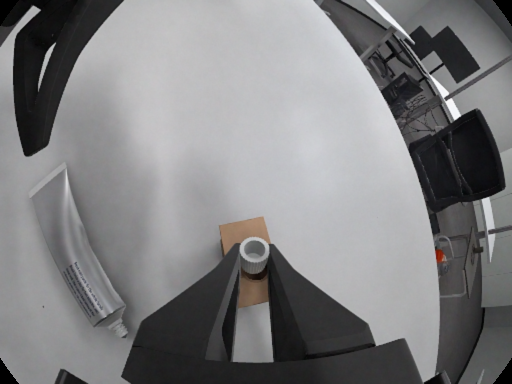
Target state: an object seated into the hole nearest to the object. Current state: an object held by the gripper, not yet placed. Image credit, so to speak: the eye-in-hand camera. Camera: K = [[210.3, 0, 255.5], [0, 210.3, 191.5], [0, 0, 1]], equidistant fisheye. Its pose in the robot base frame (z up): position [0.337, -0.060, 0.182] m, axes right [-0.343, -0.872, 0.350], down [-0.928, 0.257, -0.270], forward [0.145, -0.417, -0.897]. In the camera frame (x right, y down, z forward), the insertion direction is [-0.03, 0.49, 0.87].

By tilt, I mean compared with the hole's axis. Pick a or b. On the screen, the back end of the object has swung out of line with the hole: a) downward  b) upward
b

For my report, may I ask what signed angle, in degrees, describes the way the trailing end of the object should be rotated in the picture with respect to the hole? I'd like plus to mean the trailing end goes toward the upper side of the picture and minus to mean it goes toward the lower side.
-17.8°

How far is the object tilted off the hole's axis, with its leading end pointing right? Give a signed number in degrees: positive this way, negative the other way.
-2.0

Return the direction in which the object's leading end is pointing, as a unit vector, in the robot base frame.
[-0.56, -0.04, -0.83]

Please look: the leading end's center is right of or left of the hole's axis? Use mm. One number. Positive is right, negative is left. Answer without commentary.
-2.1

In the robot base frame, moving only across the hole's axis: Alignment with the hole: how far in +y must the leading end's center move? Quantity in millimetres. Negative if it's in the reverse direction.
-1.6

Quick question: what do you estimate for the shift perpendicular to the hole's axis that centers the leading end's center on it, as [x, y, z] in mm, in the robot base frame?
[-1.3, -1.6, 0.8]

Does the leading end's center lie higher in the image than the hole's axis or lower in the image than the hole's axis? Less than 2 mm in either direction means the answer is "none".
none

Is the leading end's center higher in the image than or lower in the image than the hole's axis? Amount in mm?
Higher, 0.6 mm
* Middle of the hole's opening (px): [256, 267]
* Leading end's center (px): [252, 263]
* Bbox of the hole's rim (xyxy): [242, 254, 269, 280]
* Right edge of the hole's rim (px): [269, 267]
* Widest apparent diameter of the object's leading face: 25 px
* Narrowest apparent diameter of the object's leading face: 22 px
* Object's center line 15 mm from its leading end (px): [254, 250]
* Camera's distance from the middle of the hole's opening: 13.3 cm
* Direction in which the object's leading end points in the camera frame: [-0.07, 0.73, 0.68]
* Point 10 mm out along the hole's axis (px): [256, 264]

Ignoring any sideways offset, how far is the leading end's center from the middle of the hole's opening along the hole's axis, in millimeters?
Can't tell exactly from nearly end-on: about 3 to 18 mm. A side view would settle it.
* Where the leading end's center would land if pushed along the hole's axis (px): [252, 266]
